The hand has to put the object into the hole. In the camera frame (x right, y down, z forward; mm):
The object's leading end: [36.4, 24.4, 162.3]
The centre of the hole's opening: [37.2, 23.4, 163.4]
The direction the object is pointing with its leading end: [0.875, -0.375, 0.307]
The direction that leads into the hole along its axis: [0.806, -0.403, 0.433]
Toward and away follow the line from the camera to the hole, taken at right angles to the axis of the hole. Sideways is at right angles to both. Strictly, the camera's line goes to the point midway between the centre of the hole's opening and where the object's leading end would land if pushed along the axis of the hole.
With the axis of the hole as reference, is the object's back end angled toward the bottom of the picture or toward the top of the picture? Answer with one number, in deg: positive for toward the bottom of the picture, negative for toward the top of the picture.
-5
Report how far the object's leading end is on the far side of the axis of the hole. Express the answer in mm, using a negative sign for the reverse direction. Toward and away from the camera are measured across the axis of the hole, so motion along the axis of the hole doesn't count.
0
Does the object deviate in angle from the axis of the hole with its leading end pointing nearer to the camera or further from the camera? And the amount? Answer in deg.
7° nearer
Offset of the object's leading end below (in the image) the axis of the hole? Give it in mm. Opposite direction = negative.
1
